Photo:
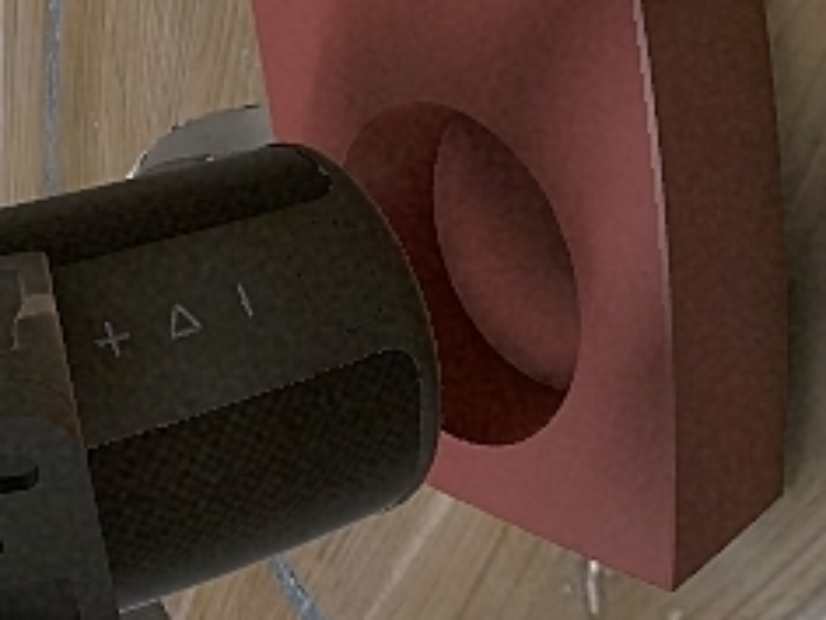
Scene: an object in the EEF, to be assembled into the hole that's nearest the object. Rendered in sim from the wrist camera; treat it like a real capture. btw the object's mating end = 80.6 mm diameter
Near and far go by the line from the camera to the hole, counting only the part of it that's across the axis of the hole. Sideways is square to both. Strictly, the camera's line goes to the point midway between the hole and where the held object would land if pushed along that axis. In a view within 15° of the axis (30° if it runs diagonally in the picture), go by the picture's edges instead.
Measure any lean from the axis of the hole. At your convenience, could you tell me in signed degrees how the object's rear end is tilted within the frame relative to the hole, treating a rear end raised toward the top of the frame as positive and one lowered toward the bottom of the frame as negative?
+2°

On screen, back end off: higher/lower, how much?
Higher, 2°

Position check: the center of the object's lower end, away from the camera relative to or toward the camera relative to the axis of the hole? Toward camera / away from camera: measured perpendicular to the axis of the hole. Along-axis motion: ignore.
toward

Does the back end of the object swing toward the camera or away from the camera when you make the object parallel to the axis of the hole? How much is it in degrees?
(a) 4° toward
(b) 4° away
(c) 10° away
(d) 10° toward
a

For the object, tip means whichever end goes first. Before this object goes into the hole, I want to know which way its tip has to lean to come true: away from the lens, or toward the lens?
Away from the lens

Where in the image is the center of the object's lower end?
(335, 325)

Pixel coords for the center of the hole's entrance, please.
(443, 279)

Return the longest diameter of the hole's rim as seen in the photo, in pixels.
360

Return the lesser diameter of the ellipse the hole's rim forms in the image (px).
223

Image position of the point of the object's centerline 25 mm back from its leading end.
(227, 360)

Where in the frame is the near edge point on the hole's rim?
(562, 228)

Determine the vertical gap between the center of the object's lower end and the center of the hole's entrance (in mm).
34

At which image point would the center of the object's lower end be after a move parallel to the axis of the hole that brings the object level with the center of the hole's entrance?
(454, 278)
